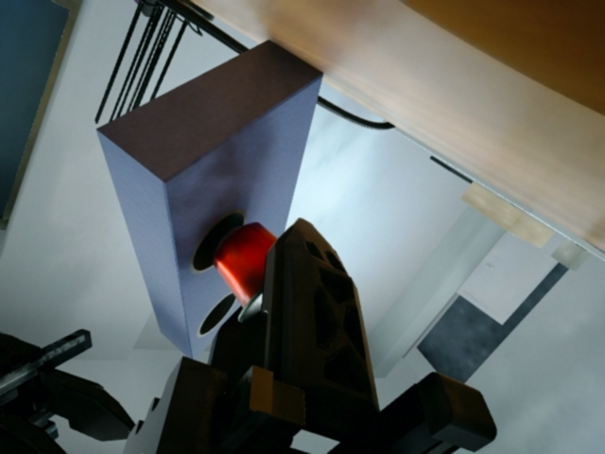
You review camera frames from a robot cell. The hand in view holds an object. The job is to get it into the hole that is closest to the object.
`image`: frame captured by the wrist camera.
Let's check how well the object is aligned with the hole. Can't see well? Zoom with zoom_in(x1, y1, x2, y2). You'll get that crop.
zoom_in(180, 150, 320, 290)
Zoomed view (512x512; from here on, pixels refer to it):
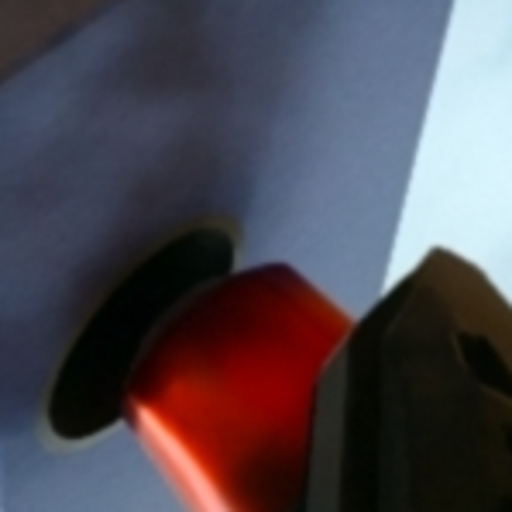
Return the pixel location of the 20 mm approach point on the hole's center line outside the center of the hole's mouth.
[288, 449]
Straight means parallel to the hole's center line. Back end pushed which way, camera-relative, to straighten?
Toward the camera.
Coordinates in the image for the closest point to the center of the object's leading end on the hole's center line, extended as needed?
[158, 344]
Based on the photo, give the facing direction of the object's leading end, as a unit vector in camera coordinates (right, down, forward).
[-0.69, -0.69, 0.20]
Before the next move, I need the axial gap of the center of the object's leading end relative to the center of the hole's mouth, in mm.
2 mm
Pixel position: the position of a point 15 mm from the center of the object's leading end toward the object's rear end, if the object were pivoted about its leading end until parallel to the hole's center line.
[289, 400]
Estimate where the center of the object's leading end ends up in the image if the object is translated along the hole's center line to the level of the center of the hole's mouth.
[170, 306]
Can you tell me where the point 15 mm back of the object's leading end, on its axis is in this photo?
[276, 416]
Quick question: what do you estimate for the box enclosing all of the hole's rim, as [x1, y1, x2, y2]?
[49, 227, 233, 439]
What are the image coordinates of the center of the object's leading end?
[182, 316]
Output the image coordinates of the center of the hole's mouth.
[145, 334]
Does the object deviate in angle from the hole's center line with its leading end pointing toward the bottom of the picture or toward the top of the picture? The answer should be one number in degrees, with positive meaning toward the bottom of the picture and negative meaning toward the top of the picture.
-8.0
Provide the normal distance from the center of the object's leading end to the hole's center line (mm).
4 mm
